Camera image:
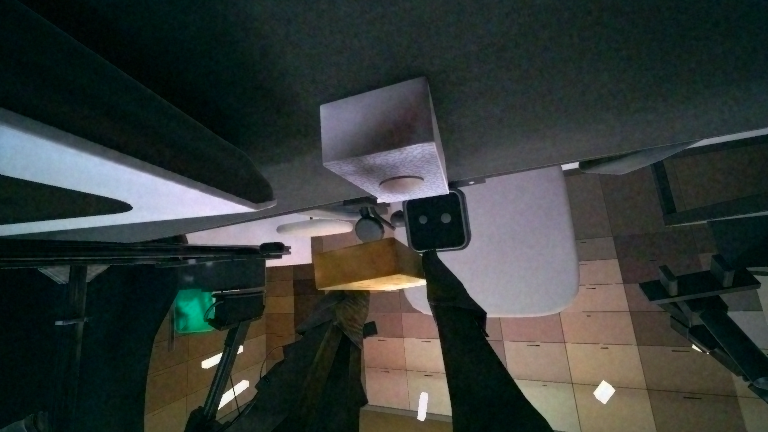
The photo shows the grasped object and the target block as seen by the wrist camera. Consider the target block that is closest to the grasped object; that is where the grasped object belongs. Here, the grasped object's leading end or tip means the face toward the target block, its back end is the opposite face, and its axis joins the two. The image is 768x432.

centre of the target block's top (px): [401, 185]
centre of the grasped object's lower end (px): [389, 258]
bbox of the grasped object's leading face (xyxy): [310, 234, 432, 270]
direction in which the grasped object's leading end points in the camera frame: [-0.15, -0.94, 0.31]

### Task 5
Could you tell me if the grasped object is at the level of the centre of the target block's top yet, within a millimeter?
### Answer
no
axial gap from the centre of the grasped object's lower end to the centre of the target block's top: 30.0 mm
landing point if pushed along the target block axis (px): [383, 187]
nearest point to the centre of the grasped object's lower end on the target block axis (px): [409, 256]

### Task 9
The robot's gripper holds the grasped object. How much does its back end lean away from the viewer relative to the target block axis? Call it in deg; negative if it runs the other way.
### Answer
-8

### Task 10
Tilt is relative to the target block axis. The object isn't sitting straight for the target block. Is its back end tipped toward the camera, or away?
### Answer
Toward

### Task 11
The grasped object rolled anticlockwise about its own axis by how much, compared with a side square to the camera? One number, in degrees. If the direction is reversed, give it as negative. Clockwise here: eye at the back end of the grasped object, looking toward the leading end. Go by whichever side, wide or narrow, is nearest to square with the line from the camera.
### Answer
16

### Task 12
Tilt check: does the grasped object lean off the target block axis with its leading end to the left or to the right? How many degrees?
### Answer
4 degrees left

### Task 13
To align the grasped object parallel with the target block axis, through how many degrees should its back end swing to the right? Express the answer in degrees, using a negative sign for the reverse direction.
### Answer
-4

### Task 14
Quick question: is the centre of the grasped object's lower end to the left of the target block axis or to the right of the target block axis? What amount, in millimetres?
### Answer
8.1 mm left

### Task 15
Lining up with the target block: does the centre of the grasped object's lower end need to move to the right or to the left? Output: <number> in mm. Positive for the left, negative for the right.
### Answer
-8.1
